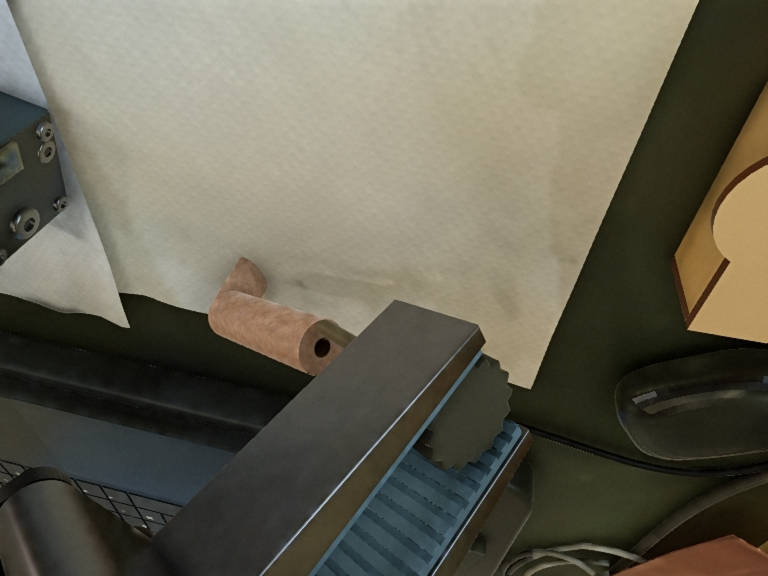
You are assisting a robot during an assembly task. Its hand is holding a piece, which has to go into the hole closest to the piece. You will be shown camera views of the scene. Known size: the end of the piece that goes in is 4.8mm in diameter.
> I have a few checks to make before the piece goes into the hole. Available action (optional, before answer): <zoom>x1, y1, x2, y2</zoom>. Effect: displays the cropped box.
<zoom>260, 260, 370, 370</zoom>
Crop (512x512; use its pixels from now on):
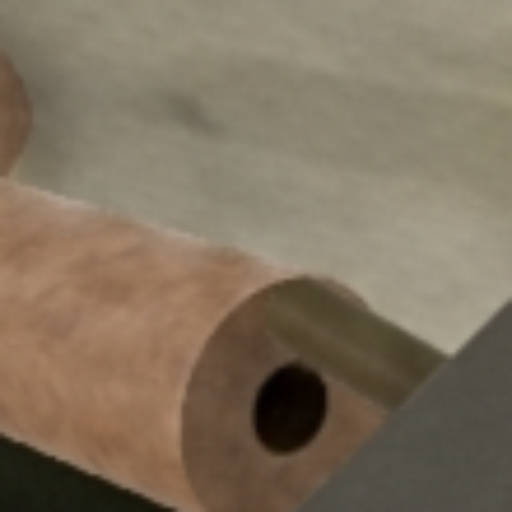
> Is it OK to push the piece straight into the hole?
Not yet. Tilt the piece's rear end 8° toward the top of the picture and 4° to the far side, pivoting on its leading end. Shift the piece 5.9 mm toward the bottom of the picture and 6.4 mm to the far side. Then guide it straight in.
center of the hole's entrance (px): [290, 408]
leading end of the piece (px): [294, 310]
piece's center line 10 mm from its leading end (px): [381, 362]
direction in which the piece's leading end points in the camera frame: [-0.60, -0.25, 0.76]
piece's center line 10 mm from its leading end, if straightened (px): [398, 343]
